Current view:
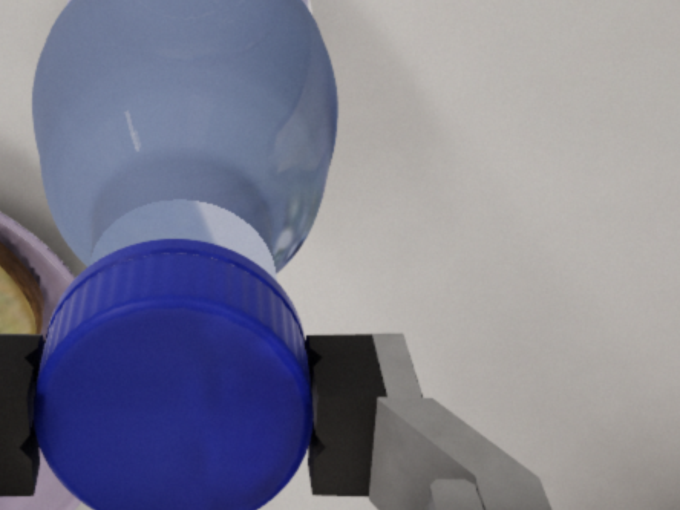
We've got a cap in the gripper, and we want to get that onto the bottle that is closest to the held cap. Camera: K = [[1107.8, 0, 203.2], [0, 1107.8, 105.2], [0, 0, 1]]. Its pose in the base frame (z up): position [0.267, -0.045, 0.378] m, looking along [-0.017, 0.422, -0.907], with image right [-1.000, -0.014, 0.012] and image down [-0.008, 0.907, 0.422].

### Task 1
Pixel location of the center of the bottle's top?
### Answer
(183, 280)

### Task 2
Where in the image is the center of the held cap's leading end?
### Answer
(175, 354)

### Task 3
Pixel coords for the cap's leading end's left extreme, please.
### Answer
(45, 352)

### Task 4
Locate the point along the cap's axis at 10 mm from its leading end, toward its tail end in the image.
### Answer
(173, 390)

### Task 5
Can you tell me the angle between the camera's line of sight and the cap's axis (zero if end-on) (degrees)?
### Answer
31

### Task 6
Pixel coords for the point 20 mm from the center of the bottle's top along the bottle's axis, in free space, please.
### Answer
(183, 348)

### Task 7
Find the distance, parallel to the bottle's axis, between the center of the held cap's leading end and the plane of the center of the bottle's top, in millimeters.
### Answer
30.3 mm

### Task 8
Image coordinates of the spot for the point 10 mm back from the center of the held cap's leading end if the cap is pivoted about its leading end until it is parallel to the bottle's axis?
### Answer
(174, 397)

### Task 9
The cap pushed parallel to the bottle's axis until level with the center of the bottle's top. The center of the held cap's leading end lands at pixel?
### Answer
(177, 249)

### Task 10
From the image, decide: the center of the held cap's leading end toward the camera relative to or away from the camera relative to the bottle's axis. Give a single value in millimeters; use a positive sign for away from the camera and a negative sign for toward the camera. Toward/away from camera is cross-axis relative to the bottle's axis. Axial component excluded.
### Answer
-6.6

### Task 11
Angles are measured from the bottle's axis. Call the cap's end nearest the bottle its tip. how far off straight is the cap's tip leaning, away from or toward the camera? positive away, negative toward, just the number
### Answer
+6°

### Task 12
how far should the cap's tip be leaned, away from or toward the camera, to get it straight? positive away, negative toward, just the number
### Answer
-6°

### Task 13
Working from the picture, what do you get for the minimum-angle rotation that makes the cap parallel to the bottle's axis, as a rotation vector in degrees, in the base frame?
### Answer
[-6, -1, 0]

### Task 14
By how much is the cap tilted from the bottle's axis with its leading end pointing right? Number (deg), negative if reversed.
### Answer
1

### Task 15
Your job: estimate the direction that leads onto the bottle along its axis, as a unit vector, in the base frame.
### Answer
[0.00, 0.00, -1.00]

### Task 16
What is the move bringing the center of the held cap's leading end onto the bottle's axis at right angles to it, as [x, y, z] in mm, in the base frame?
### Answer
[-1.2, 6.6, 0.0]

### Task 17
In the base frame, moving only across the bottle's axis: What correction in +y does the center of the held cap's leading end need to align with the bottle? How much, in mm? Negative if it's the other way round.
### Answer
6.6
